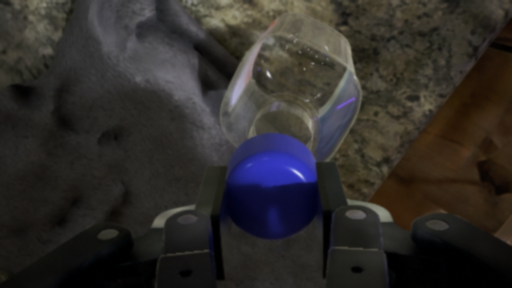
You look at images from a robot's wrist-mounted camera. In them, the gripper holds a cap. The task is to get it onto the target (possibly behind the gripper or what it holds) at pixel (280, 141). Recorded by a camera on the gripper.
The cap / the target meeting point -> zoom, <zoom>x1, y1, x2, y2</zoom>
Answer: <zoom>160, 50, 350, 240</zoom>
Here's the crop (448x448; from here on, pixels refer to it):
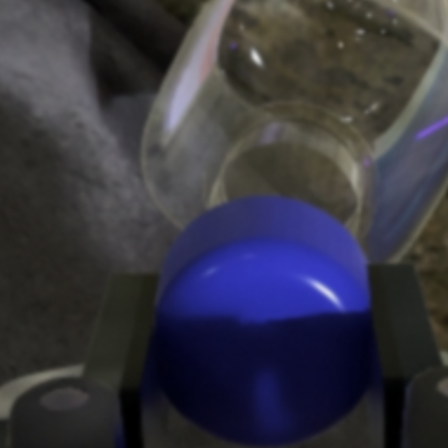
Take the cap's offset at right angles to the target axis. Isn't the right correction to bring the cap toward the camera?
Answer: Yes
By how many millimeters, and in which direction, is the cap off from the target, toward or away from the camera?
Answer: 2 mm away from the camera
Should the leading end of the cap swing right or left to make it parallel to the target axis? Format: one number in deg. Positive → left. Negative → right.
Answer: -5
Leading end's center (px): (265, 296)
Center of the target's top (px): (283, 215)
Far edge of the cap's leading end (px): (243, 389)
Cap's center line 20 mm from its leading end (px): (263, 358)
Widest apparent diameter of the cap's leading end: 215 px
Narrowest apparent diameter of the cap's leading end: 196 px
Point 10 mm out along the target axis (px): (278, 235)
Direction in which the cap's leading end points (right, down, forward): [0.04, -0.34, 0.94]
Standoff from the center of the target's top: 30 mm
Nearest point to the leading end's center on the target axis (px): (266, 285)
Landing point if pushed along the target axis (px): (282, 224)
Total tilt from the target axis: 5°
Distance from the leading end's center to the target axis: 2 mm
